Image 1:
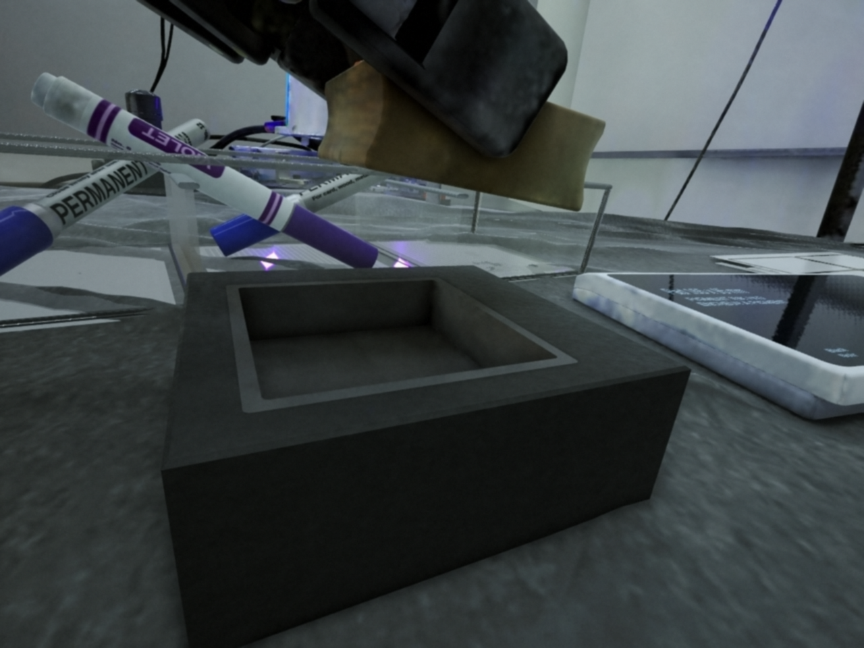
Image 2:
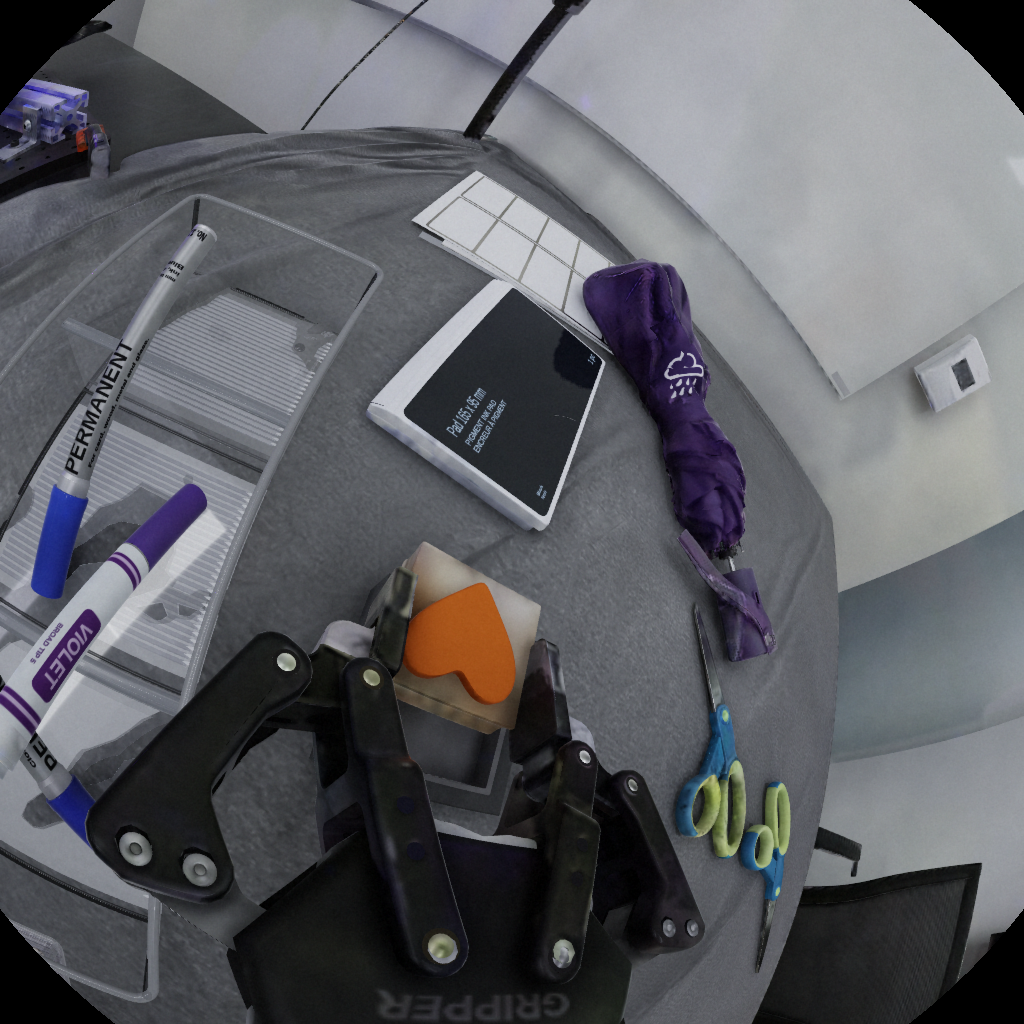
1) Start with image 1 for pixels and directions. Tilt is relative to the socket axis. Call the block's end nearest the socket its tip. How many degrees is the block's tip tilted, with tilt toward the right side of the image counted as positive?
-6°

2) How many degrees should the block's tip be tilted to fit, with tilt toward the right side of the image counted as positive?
6°

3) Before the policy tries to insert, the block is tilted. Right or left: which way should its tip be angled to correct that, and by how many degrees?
Right, 6 degrees

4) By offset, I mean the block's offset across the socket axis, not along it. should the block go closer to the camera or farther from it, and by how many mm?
closer to the camera, 25.6 mm

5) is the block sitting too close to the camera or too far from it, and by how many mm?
too far from the camera, 25.6 mm

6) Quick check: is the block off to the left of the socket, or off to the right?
It's off to the right.

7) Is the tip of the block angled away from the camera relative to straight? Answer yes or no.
no
